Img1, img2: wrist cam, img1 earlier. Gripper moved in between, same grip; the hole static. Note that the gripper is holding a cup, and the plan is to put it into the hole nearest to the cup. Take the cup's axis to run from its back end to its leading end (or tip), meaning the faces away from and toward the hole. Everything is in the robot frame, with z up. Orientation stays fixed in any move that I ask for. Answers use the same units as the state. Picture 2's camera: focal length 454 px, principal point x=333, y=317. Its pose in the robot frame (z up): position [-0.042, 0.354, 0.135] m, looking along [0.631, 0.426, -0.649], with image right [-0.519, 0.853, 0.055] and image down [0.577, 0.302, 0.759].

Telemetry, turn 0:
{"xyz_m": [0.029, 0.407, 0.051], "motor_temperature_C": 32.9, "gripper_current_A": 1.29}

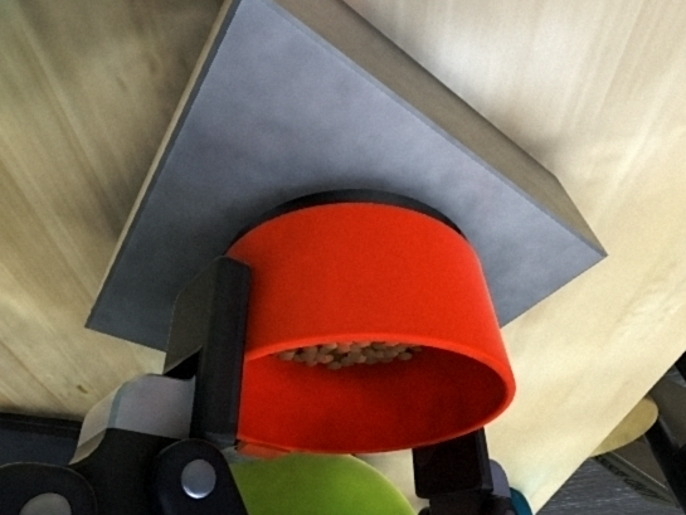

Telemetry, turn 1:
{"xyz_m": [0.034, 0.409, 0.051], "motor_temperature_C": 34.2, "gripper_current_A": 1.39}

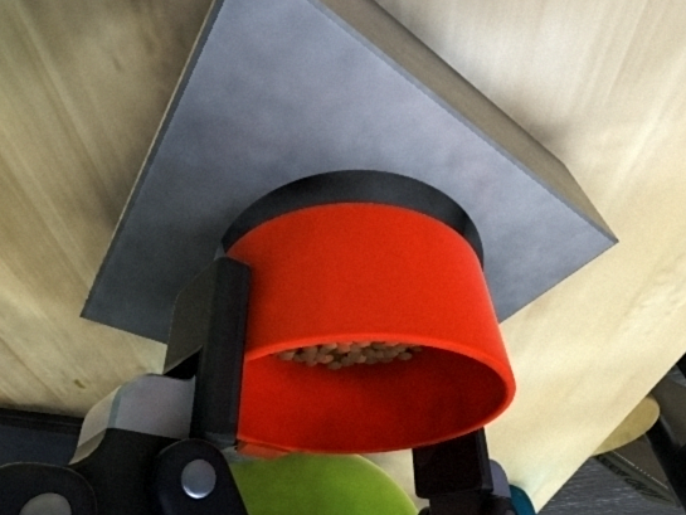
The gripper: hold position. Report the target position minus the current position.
[0.000, 0.000, 0.000]
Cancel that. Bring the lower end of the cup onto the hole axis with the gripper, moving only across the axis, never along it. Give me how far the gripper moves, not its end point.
[0.003, 0.003, 0.000]
